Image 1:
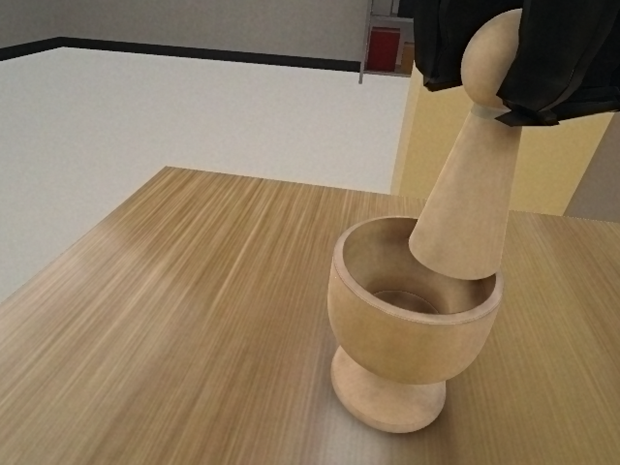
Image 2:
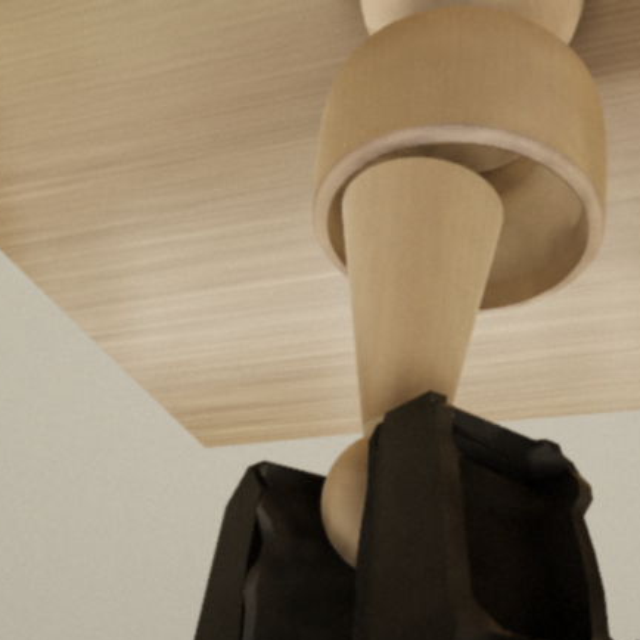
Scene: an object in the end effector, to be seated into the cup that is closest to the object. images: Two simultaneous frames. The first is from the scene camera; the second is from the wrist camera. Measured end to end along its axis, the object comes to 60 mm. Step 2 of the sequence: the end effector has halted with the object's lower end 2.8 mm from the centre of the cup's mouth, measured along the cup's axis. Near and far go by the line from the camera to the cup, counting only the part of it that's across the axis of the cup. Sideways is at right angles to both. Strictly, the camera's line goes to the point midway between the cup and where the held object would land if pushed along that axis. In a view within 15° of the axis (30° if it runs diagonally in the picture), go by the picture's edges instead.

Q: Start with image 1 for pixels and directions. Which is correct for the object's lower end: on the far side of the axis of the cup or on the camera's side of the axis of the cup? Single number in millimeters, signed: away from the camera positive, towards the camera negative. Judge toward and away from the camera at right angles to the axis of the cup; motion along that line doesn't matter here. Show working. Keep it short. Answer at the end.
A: Image 1: leading end at (453, 251), cup at (416, 259)
Image 2: leading end at (422, 211), cup at (456, 233)
Let g be the gap along the axis, d the offset away from image 1's camera, and s the offset to the right in image 1
s ≈ 8.8 mm
In image 1 it looks 4.9 mm out along the axis: 0.8 g + 0.6 d - 0.03 s = 4.9
In image 2 it looks -5.5 mm across the axis (right is positive): -1.0 d - 0.07 s = -5.5
Solving: g = 2.8 mm, d = 4.9 mm
Answer: 4.9

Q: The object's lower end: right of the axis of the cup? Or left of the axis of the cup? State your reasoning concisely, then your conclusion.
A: Leading end at (453, 251), cup at (416, 259)
Gap along the axis ≈ 2.8 mm
Pushed straight in, it lands at (450, 258)
Its miss has a component of 32.4 px right
Scale that way ≈ 3.67 px/mm
Offset = 32.4 / 3.67 = 8.8 mm
Answer: right

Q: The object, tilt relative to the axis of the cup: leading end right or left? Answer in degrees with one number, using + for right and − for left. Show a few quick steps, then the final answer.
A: Leading end at (453, 251)
50 mm back along its center line: (513, 61)
If it were straight, that would be at (515, 61)
The difference has a component of 2.2 px left
At about 5.21 px/mm, that's 2.2 / 5.21 = 0.4 mm
Its rear end leans asin(0.4 / 50) = 0° that way
Answer: 0
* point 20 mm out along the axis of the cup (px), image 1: (432, 198)
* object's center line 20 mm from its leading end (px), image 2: (413, 319)
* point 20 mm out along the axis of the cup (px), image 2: (450, 336)
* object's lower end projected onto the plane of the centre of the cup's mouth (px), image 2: (423, 197)
